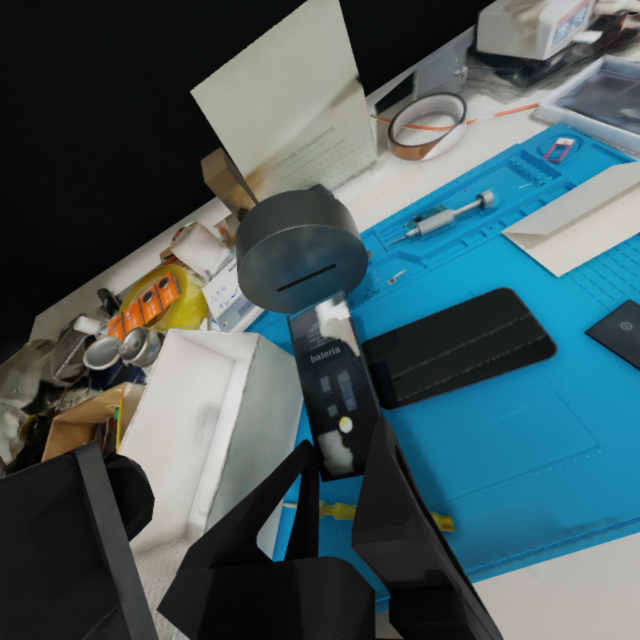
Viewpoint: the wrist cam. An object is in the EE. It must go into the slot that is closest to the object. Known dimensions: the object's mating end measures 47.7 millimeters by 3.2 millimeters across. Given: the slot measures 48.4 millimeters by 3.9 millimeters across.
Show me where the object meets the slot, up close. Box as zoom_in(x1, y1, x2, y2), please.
zoom_in(150, 220, 450, 520)
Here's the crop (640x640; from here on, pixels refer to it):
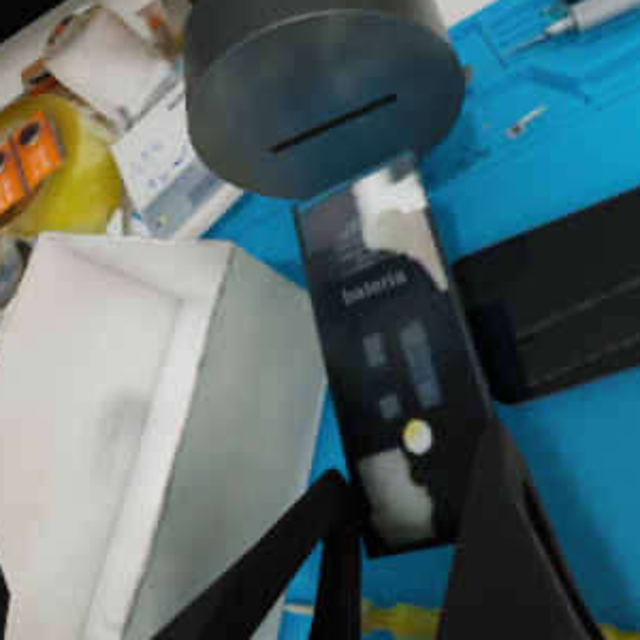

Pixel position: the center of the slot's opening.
[331, 124]

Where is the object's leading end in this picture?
[348, 178]

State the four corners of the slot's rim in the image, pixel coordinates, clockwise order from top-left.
[267, 149], [394, 92], [398, 99], [273, 154]

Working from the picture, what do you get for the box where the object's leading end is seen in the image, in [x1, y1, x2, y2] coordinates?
[291, 148, 411, 206]

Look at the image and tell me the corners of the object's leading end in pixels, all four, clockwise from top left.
[291, 204], [407, 148], [411, 151], [296, 206]

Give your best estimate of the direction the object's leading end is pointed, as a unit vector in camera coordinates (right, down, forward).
[-0.24, -0.90, 0.37]

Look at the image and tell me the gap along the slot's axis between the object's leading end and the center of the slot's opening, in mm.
20 mm

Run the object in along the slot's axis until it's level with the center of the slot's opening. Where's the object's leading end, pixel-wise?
[338, 132]

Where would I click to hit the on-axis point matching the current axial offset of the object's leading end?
[342, 172]

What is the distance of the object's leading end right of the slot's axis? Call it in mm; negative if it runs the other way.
+2

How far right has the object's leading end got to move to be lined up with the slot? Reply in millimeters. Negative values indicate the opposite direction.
-2

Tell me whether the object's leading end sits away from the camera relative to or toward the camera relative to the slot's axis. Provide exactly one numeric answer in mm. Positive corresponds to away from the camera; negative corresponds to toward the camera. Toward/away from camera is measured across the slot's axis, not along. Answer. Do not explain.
+5

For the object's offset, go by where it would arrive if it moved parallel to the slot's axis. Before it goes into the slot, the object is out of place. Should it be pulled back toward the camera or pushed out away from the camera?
Pulled back

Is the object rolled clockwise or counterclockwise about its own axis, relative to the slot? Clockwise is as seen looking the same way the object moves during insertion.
counterclockwise

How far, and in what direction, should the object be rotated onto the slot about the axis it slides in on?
9 degrees clockwise

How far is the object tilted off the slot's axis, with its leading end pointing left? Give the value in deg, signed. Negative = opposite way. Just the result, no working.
+1

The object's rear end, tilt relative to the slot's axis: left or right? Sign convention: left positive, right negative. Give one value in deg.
-1

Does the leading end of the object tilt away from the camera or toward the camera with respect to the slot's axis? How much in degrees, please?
toward, 8°

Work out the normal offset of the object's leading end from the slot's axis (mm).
5 mm
